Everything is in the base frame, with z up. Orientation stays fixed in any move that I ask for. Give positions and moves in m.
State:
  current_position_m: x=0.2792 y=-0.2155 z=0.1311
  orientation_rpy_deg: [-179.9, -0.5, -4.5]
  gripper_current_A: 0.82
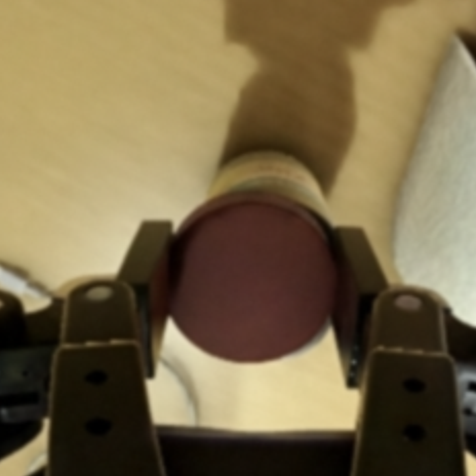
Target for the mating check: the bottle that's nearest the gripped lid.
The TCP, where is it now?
x=0.2792 y=-0.2155 z=0.1311

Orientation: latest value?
[-179.9, -0.5, -4.5]

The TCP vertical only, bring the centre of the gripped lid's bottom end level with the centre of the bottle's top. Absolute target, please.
x=0.2792 y=-0.2155 z=0.1214

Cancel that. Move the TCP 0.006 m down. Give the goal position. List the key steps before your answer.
Now at x=0.2792 y=-0.2155 z=0.1311
Move by x=0.0000 y=0.0000 z=-0.0060
x: 0.2792 + 0.0000 = 0.2792
y: -0.2155 + 0.0000 = -0.2155
z: 0.1311 - 0.0060 = 0.1251
=> x=0.2792 y=-0.2155 z=0.1251
